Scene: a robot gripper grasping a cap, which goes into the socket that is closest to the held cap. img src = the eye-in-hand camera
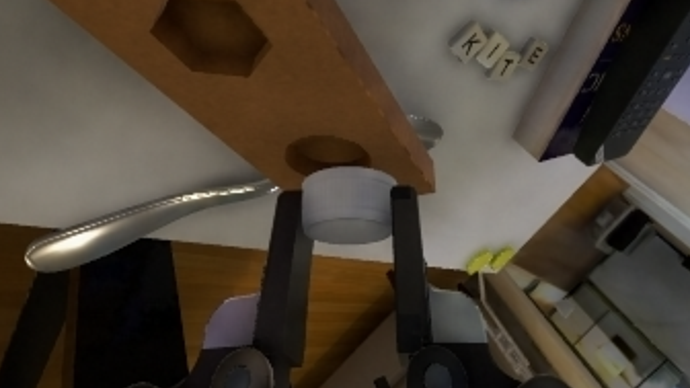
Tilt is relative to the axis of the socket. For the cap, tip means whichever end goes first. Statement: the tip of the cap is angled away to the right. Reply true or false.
false
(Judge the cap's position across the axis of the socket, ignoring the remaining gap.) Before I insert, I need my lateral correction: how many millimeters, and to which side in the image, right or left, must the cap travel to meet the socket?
8.1 mm, left
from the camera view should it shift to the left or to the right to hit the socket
to the left
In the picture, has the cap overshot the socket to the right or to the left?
It has overshot to the right.
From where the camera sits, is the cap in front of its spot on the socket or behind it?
in front
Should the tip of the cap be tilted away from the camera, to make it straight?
Yes
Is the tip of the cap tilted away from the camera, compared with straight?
No
